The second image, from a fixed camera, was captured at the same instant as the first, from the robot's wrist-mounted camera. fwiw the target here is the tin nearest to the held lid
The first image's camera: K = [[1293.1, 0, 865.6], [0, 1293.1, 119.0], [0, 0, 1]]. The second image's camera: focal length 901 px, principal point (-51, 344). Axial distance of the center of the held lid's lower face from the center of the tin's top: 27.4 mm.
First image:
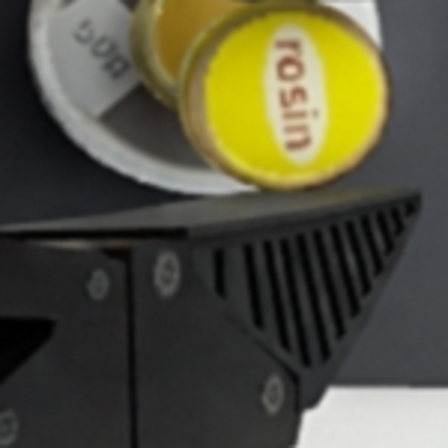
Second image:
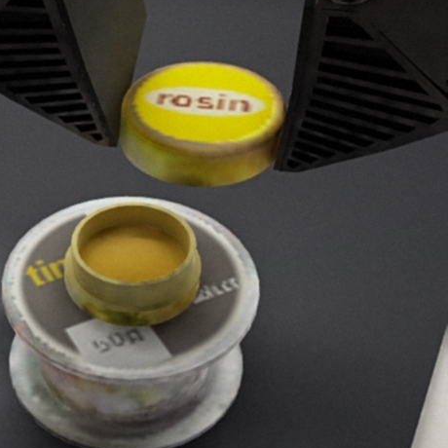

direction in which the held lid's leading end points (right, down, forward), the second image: [0.10, 0.66, 0.74]
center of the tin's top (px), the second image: (133, 241)
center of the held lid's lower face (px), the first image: (283, 95)
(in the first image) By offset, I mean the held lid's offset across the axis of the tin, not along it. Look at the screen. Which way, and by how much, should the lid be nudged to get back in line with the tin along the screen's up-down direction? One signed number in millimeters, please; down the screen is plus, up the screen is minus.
-11 mm
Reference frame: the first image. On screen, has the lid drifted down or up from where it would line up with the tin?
Down
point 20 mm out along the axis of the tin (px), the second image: (137, 168)
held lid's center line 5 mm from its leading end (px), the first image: (290, 94)
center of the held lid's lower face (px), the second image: (198, 137)
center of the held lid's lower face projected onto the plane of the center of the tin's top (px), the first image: (252, 99)
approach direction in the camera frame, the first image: [-0.57, 0.01, 0.82]
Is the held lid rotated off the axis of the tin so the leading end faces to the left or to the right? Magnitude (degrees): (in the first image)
left, 1.0°
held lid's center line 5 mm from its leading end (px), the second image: (201, 115)
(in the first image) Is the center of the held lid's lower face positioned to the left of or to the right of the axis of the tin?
right
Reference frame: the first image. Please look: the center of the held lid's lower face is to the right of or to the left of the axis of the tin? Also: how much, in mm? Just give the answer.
right, 3 mm
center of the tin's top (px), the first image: (234, 36)
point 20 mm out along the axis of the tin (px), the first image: (255, 28)
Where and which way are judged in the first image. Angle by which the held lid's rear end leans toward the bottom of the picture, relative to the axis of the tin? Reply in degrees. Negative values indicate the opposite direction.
0.5
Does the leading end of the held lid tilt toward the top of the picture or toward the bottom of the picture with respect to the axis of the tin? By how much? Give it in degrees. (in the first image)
up, 0.5°
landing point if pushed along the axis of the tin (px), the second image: (186, 242)
